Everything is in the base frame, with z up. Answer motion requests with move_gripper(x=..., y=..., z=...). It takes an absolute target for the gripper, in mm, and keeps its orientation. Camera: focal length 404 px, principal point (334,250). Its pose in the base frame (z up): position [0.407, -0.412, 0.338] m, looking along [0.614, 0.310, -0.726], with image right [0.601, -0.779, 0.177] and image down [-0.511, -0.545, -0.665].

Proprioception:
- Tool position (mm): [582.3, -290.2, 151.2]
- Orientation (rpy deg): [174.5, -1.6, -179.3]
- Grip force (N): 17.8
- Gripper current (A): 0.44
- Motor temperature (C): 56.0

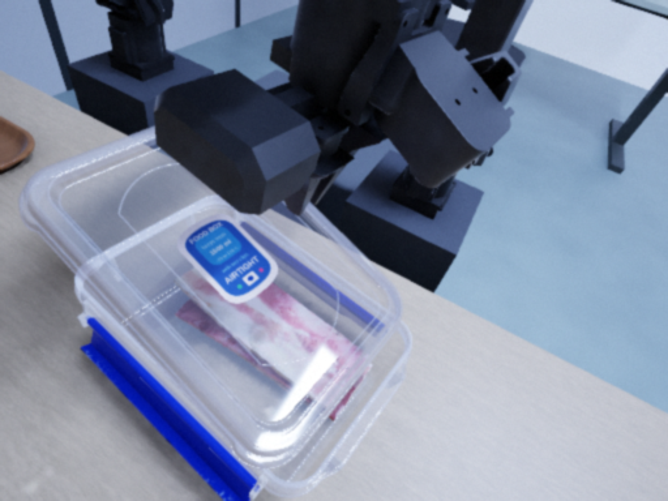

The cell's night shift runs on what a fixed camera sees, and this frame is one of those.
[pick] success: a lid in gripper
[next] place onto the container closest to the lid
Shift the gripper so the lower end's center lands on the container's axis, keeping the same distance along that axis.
move_gripper(x=582.2, y=-305.5, z=151.2)
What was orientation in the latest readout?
[174.5, -1.6, -179.3]
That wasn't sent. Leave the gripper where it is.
move_gripper(x=582.3, y=-290.2, z=151.2)
